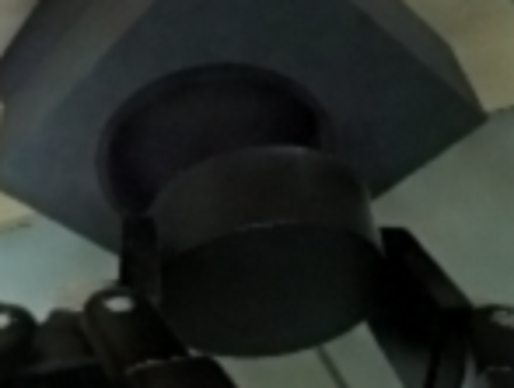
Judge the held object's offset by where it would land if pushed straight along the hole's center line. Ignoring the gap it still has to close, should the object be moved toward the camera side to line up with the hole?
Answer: Yes
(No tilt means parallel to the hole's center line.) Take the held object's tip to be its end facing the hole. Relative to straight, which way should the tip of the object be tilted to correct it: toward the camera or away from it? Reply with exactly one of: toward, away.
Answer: away
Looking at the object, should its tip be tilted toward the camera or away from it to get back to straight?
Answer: away
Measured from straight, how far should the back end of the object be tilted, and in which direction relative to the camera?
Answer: 5°, toward the camera
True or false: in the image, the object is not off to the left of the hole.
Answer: True
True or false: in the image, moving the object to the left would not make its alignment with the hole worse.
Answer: True
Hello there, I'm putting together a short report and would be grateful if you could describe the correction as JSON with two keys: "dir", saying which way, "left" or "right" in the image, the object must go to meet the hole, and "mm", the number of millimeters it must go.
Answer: {"dir": "left", "mm": 7.7}
